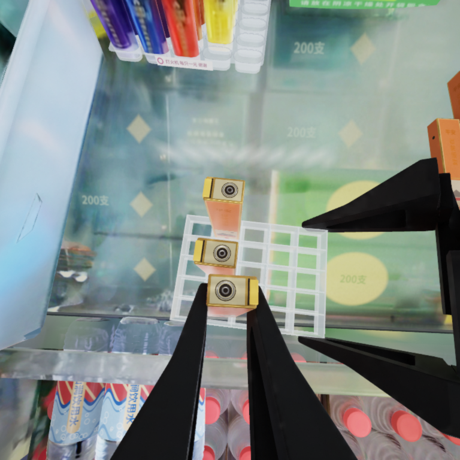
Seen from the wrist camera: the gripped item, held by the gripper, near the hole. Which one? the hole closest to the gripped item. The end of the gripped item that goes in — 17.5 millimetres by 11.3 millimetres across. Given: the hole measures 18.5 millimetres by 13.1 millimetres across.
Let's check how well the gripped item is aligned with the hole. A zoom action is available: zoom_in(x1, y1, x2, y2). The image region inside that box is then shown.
zoom_in(180, 230, 280, 330)
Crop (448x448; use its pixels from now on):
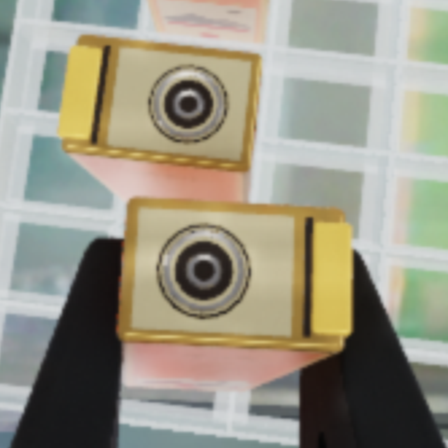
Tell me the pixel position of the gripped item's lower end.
(187, 347)
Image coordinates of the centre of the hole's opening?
(166, 373)
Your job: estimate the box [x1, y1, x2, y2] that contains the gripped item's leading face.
[121, 303, 250, 392]
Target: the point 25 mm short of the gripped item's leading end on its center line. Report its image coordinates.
(196, 332)
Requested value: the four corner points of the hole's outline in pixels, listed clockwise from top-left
(107, 318), (236, 334), (226, 430), (94, 414)
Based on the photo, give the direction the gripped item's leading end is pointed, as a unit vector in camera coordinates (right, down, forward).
[-0.07, 0.35, 0.94]
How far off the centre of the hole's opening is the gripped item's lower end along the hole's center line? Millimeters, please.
Unclear from nearly end-on: about 0 to 12 mm. A look from the side would help.
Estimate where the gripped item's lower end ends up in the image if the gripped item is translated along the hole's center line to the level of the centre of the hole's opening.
(187, 347)
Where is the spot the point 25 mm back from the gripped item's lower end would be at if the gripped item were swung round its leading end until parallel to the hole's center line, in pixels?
(179, 356)
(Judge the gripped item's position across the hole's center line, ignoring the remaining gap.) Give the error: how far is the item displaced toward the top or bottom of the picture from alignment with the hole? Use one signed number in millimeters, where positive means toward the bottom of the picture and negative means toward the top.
-3.6 mm
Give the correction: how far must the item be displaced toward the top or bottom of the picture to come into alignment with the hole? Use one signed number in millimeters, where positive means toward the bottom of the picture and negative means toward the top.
+3.6 mm
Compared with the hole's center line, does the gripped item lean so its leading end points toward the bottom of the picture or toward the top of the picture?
down
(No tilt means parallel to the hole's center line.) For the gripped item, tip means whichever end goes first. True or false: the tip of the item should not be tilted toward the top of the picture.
False
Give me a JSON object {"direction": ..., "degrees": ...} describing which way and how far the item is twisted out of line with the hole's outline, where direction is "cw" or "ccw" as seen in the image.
{"direction": "ccw", "degrees": 4}
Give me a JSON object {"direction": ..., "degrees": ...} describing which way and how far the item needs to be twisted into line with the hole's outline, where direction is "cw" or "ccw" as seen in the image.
{"direction": "cw", "degrees": 4}
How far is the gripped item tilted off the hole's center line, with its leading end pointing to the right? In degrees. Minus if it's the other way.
-5
